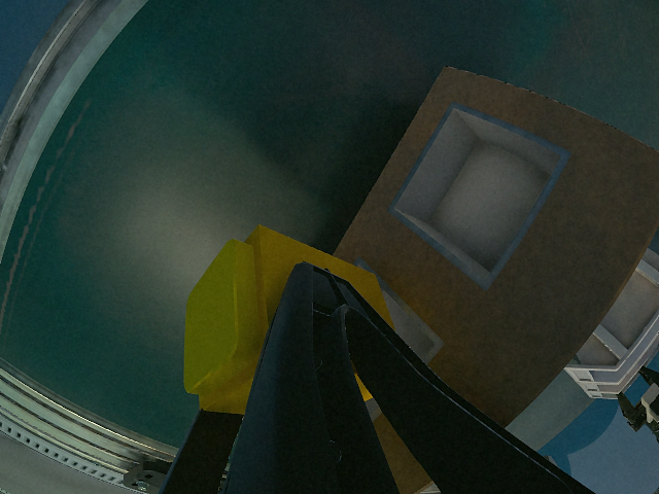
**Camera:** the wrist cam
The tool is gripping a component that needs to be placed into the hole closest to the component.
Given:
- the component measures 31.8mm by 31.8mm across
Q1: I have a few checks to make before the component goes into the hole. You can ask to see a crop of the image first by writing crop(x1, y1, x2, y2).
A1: crop(200, 104, 590, 494)
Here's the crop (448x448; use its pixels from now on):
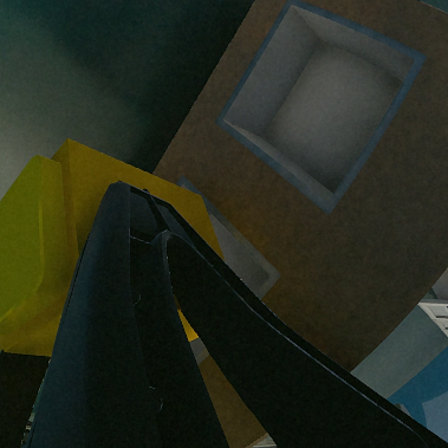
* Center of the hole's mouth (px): (185, 276)
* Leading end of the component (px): (173, 281)
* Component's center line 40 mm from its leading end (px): (21, 249)
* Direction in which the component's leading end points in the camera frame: [0.73, 0.33, 0.59]
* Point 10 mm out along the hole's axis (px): (159, 278)
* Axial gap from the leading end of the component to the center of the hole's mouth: 10.5 mm
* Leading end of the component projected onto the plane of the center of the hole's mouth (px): (199, 279)
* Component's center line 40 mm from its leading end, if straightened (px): (20, 288)
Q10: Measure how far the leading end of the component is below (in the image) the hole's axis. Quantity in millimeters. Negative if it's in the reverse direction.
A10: 1.1
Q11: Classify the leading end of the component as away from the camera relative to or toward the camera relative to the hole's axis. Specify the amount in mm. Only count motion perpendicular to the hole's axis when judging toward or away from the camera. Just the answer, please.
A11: Toward, 5.1 mm
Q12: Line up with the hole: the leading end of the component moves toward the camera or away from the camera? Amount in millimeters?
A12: Away, 5.1 mm
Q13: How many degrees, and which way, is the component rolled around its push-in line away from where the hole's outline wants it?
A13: 17° clockwise.
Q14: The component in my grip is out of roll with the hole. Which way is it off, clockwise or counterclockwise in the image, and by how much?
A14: Clockwise, by 17°.
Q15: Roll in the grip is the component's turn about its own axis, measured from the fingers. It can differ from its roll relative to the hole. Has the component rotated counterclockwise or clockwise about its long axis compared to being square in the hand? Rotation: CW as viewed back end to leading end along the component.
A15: Clockwise
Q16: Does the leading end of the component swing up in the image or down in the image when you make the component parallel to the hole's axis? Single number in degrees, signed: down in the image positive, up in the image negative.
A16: -10
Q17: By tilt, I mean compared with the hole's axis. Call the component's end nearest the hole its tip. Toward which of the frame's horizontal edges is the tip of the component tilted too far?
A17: Toward the bottom edge
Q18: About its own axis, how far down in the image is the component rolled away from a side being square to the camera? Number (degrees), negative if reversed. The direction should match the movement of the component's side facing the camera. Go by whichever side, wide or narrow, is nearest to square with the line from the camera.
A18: -33
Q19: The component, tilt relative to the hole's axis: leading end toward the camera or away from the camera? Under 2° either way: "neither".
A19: neither
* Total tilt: 10°
